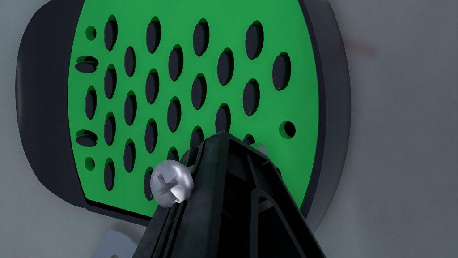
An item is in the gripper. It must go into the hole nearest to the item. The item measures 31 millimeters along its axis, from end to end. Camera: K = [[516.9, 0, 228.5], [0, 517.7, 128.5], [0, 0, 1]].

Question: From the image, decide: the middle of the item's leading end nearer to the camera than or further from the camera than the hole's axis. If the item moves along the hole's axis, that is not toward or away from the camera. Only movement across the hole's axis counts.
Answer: Nearer
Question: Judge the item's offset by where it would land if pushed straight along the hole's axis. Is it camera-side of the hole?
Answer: Yes.
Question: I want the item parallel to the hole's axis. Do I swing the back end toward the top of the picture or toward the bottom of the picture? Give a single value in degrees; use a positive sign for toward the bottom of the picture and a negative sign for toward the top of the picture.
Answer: -0.9
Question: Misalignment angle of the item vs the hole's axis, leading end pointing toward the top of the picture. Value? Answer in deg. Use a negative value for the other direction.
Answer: 0.9
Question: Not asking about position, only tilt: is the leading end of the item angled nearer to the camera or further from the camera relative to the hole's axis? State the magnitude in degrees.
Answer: 0.7° further
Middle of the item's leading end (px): (258, 151)
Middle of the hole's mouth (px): (287, 130)
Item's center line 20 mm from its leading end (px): (205, 172)
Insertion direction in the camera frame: [0.51, -0.12, 0.85]
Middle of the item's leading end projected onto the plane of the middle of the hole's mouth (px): (297, 138)
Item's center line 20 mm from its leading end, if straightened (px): (203, 171)
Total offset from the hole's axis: 3.1 mm
